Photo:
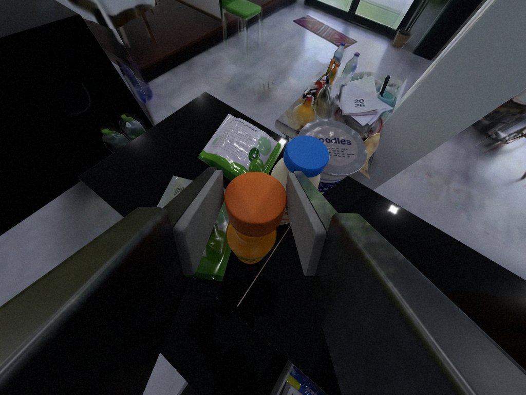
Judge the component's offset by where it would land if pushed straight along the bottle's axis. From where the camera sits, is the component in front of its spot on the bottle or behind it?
in front

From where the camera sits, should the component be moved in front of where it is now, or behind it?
behind

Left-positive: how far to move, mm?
1.6 mm

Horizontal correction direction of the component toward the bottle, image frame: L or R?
L

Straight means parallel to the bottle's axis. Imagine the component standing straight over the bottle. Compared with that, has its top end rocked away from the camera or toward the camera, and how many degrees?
Away from the camera, 8 degrees.

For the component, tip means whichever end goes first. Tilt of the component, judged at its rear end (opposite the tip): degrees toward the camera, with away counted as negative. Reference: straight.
-8°

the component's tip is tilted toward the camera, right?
yes
